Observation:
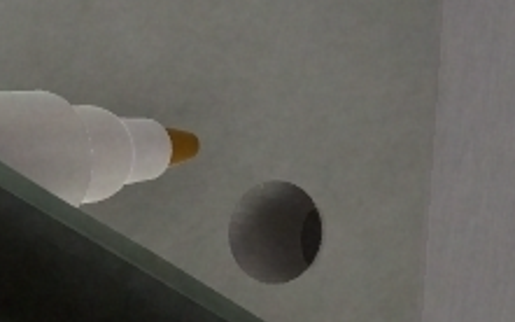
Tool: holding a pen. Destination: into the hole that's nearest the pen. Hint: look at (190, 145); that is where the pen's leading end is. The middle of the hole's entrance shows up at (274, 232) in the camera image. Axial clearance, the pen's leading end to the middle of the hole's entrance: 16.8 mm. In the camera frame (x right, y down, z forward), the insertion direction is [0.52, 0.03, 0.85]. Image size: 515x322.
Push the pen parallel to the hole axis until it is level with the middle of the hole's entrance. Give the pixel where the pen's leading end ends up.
(286, 164)
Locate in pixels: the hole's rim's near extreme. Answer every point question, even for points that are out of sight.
(321, 239)
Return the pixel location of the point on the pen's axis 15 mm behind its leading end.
(63, 155)
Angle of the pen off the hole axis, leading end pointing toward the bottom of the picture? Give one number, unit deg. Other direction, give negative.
-9
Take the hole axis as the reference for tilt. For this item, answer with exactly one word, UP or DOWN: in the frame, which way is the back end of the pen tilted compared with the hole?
DOWN
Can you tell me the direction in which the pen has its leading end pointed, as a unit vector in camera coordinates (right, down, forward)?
[0.60, -0.11, 0.79]
